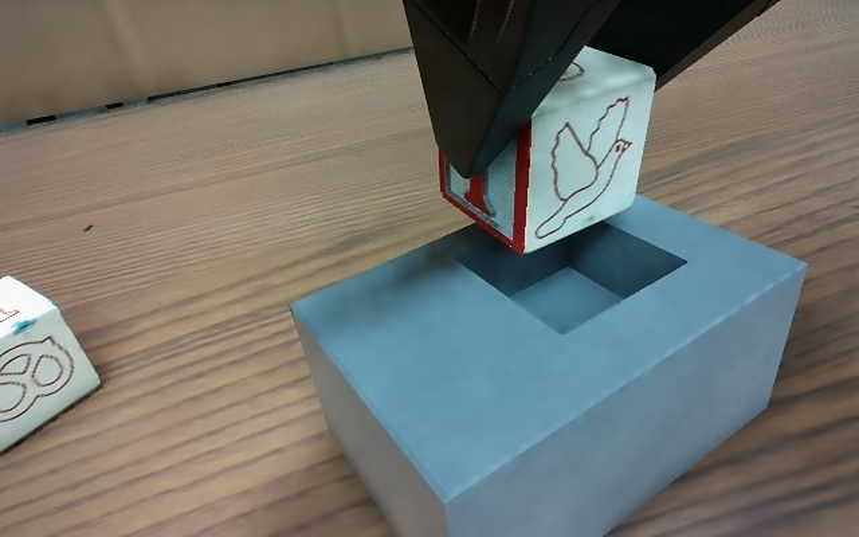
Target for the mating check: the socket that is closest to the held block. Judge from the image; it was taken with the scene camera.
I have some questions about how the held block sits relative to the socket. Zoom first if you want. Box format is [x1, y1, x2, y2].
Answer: [380, 30, 810, 460]
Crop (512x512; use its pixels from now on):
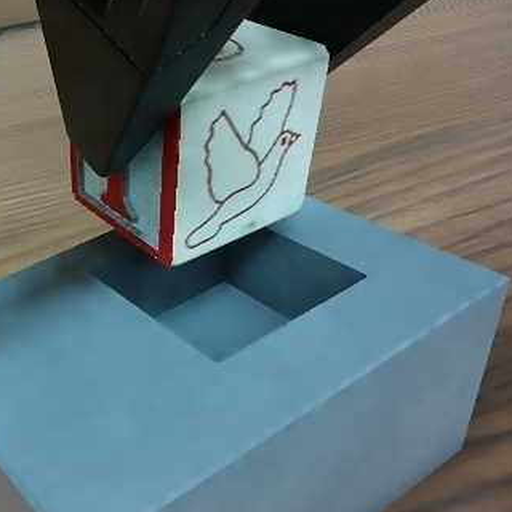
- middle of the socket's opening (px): (222, 273)
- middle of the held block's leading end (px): (182, 205)
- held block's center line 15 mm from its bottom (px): (187, 130)
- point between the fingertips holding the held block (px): (165, 137)
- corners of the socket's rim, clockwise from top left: (87, 272), (225, 208), (369, 276), (216, 363)
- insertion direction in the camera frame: [0.12, 0.82, 0.55]
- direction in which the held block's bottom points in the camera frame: [0.05, 0.80, 0.60]
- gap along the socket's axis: 7.4 mm
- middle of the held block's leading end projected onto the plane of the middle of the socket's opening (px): (183, 239)
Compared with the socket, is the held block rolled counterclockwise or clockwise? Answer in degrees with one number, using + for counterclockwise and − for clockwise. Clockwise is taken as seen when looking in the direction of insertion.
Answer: -0.5
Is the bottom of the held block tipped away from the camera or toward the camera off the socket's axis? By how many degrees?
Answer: 2.5° away
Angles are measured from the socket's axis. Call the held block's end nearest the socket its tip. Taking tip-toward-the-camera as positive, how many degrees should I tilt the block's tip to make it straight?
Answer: 2.5 degrees
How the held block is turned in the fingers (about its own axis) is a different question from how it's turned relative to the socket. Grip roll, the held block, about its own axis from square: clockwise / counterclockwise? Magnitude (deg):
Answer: 0.8° clockwise
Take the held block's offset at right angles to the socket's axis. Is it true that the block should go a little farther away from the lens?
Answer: No
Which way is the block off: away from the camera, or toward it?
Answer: away
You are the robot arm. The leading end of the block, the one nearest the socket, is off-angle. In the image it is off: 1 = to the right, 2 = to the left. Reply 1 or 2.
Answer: 2
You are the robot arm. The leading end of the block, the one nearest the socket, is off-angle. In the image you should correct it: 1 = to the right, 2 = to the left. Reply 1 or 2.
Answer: 1
